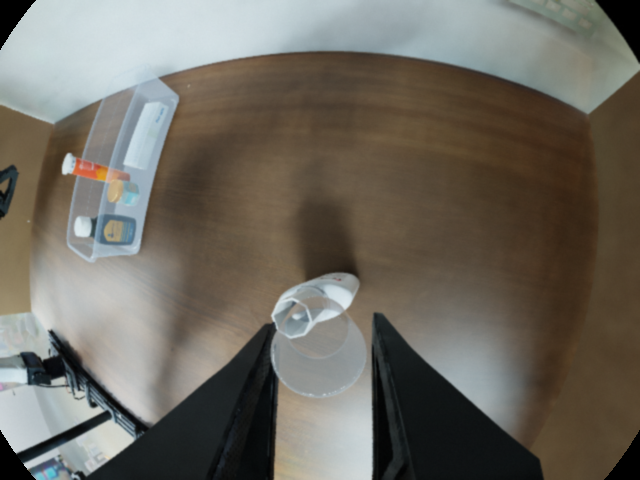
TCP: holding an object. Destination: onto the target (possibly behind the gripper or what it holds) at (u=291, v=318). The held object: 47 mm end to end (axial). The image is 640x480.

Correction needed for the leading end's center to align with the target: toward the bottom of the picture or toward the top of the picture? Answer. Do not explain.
down
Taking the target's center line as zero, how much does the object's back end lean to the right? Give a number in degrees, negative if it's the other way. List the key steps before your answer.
Leading end at (317, 328)
30 mm back along its center line: (318, 343)
If it were straight, that would be at (299, 350)
The difference has a component of 18.6 px to the right
At about 2.64 px/mm, that's 18.6 / 2.64 = 7.0 mm
Its back end leans asin(7.0 / 30) = 13° that way, so its leading end points to the left
=> 13
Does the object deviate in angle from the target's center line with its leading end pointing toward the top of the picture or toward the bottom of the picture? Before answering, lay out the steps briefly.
Leading end at (317, 328)
30 mm back along its center line: (318, 343)
If it were straight, that would be at (299, 350)
The difference has a component of 8.1 px toward the top of the picture
At about 2.46 px/mm, that's 8.1 / 2.46 = 3.3 mm
Its back end leans asin(3.3 / 30) = 6° that way, so its leading end points toward the bottom of the picture
=> down
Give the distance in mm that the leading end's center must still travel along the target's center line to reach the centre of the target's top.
25.9 mm
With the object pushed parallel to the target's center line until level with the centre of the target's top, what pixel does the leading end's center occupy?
(328, 315)
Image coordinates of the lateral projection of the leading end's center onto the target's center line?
(274, 330)
